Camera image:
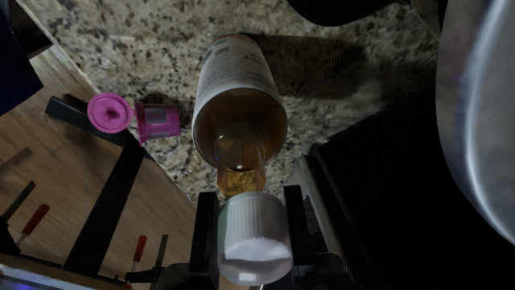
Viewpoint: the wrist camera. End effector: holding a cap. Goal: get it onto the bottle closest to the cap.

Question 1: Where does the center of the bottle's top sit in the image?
[241, 183]
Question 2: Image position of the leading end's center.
[252, 216]
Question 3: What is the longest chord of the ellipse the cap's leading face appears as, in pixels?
67 px
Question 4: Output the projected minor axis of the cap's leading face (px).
47 px
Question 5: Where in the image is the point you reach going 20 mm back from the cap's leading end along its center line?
[256, 254]
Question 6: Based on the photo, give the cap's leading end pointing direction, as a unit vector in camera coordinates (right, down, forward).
[-0.10, -0.57, 0.82]
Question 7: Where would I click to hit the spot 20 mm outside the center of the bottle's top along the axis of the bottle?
[244, 210]
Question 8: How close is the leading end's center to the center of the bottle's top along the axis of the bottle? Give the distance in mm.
24.6 mm
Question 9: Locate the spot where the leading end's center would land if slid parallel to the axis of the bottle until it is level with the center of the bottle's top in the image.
[248, 181]
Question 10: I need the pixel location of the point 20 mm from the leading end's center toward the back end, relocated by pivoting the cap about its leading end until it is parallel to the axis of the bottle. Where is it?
[256, 253]
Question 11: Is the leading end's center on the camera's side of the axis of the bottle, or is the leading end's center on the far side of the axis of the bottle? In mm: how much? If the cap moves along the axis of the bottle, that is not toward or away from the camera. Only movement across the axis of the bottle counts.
camera's side, 0.8 mm
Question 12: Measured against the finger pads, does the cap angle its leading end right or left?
left
